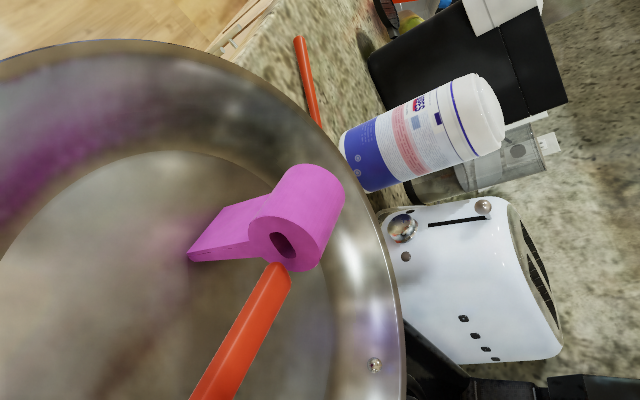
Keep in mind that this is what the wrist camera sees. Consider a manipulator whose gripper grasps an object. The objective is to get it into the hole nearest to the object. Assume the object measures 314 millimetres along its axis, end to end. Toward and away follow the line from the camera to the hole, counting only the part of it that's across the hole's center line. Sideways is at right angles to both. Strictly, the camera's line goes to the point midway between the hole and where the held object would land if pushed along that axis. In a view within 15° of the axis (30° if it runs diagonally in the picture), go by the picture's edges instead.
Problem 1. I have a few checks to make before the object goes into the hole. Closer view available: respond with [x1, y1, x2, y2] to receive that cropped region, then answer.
[140, 190, 350, 400]
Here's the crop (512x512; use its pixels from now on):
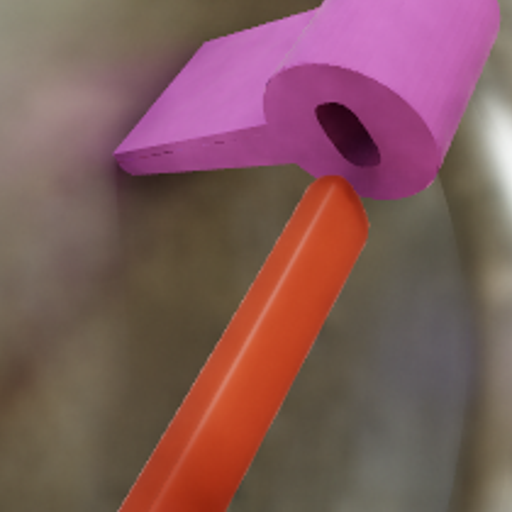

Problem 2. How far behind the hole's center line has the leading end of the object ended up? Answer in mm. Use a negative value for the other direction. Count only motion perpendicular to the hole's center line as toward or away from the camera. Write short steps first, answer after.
Leading end at [348, 194], hole at [348, 135]
Gap along the axis ≈ 7.2 mm
Pushed straight in, it lands at [362, 167]
Its miss has a component of 21.4 px away from the viewer
Scale that way ≈ 2.9 px/mm
Offset = 21.4 / 2.9 = 7.4 mm
Answer: 7.4

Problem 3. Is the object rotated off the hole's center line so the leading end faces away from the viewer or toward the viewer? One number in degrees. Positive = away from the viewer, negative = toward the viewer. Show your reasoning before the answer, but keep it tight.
Leading end at [348, 194]
50 mm back along its center line: [224, 419]
If it were straight, that would be at [223, 433]
The difference has a component of 10.9 px toward the viewer
At about 2.17 px/mm, that's 10.9 / 2.17 = 5.0 mm
Its tail end leans asin(5.0 / 50) = 6° that way, so its leading end points away from the viewer
Answer: 6

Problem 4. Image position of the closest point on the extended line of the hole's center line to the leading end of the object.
[333, 162]
